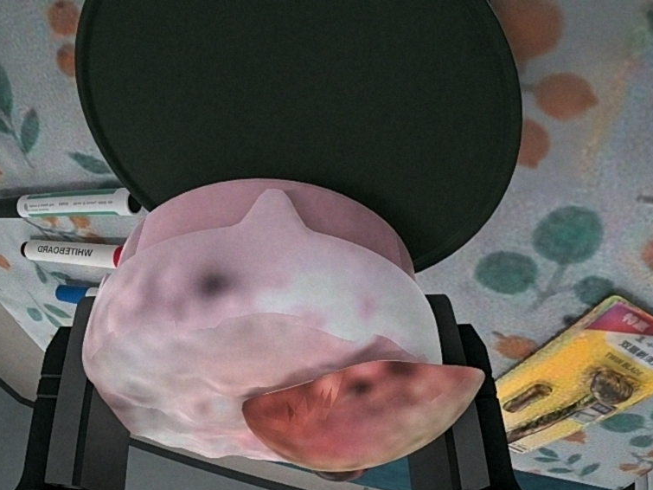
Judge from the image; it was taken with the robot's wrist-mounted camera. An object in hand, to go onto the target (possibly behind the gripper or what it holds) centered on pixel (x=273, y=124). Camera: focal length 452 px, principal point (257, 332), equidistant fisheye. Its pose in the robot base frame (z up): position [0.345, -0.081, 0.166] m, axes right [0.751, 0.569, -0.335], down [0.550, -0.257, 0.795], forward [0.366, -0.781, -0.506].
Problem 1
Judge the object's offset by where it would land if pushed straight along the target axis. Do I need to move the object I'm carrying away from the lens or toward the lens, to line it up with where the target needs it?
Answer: I need to move it toward the lens.

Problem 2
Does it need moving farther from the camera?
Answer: No.

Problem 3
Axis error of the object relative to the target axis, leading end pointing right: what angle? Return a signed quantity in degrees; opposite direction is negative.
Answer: -16

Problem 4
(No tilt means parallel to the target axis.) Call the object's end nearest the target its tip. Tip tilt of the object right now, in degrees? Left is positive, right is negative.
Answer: +16°

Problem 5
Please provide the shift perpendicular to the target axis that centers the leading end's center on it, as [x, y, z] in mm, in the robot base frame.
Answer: [-21.9, 24.4, 0.0]

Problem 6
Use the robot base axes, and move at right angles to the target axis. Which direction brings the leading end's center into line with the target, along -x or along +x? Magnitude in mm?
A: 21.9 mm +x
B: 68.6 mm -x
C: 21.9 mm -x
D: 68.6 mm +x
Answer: C

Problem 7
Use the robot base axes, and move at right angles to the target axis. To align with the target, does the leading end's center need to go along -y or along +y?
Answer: +y

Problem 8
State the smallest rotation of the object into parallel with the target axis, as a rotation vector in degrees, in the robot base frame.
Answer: [9, -14, 0]
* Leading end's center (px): (266, 287)
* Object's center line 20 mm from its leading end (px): (261, 372)
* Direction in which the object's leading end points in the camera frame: [0.05, -0.86, 0.51]
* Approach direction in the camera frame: [0.34, -0.79, 0.51]
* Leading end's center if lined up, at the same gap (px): (252, 157)
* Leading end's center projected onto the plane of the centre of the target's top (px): (281, 251)
